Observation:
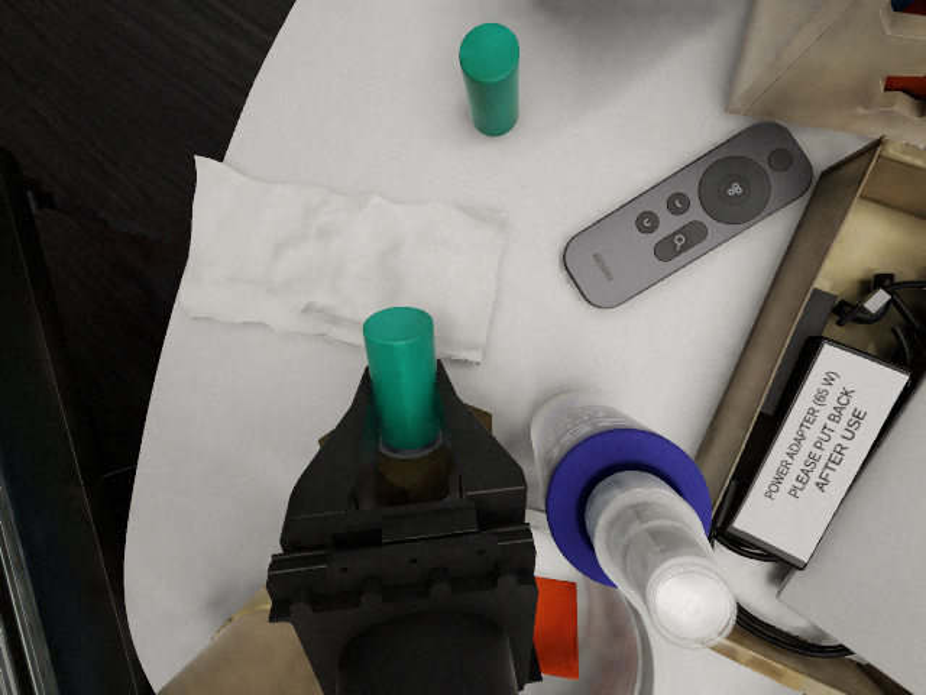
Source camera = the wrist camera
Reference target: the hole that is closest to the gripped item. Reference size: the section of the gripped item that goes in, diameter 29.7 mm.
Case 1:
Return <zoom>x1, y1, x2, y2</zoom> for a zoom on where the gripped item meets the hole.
<zoom>340, 270, 540, 470</zoom>
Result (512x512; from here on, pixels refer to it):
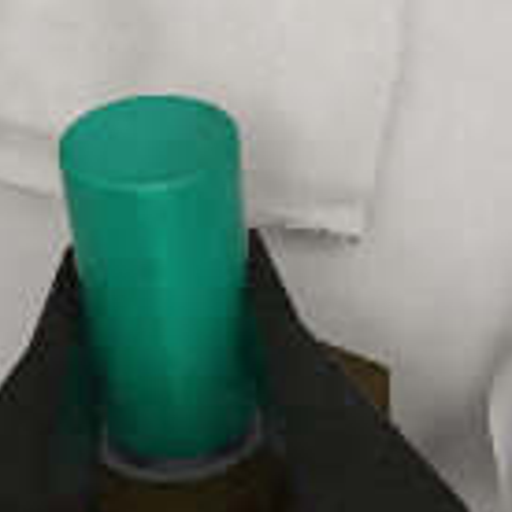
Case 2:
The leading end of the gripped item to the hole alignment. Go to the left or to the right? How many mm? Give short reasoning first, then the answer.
Leading end at [180, 404], hole at [182, 418]
Gap along the axis ≈ 3.7 mm
Pushed straight in, it lands at [182, 419]
Its miss has a component of 0.5 px to the right
Scale that way ≈ 5.26 px/mm
Offset = 0.5 / 5.26 = 0.1 mm
So: Left, 0.1 mm
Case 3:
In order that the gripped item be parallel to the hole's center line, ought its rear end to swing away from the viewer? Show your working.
If it were straight, the gripped item would be seen about 52° from end-on
It's seen about 47° from end-on
Its rear end leans 52 - 47 = 5° toward the viewer, so its leading end points away from the viewer
So: Yes
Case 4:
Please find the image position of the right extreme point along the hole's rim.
[260, 405]
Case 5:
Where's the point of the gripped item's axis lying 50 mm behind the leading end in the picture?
[153, 186]
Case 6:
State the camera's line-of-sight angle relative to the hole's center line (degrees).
51 degrees
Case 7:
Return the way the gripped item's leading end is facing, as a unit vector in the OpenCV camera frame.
[0.03, 0.83, 0.56]
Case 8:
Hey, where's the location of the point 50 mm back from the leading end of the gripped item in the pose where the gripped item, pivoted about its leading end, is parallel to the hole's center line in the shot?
[145, 174]
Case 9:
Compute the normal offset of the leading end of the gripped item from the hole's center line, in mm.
0.4 mm
